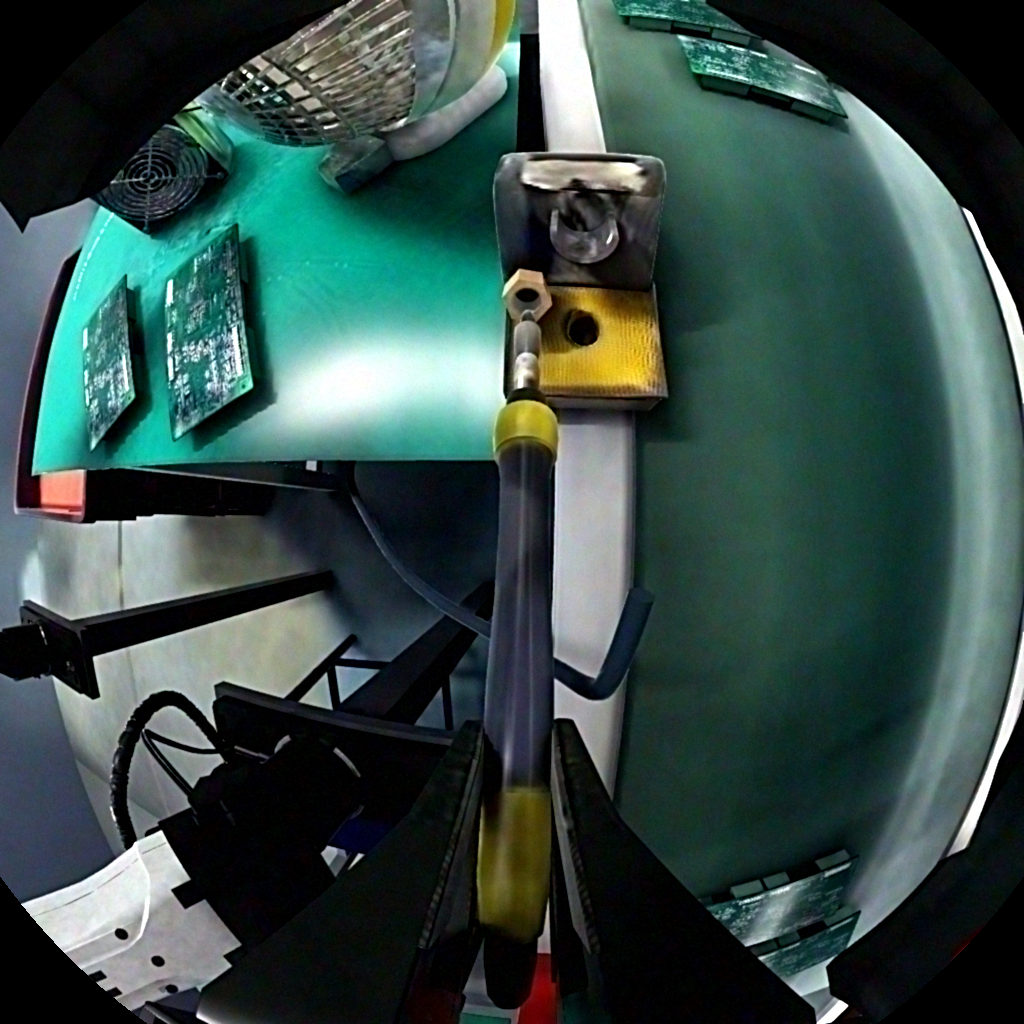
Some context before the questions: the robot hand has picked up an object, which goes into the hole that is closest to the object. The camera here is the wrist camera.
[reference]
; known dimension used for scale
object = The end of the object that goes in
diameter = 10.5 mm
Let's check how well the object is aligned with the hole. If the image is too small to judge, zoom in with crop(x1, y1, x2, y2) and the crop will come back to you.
crop(480, 270, 580, 370)
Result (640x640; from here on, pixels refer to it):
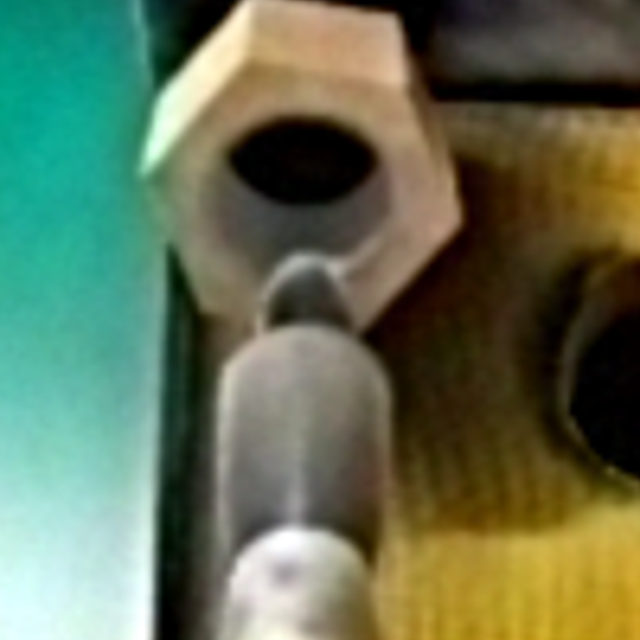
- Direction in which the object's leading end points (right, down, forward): [0.03, -0.84, 0.54]
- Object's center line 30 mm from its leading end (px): (303, 515)
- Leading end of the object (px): (306, 264)
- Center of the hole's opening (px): (302, 199)
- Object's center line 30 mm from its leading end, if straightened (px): (304, 408)
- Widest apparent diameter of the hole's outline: 183 px
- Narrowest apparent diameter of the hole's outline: 168 px
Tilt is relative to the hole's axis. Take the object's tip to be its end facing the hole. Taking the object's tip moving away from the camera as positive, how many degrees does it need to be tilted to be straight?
14°
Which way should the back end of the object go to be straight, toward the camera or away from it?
Toward the camera, by 14°.
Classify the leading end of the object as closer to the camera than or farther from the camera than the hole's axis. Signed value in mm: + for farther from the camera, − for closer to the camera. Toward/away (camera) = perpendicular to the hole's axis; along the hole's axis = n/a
3
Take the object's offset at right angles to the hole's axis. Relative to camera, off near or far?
Far
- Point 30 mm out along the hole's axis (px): (299, 327)
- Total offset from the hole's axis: 3 mm
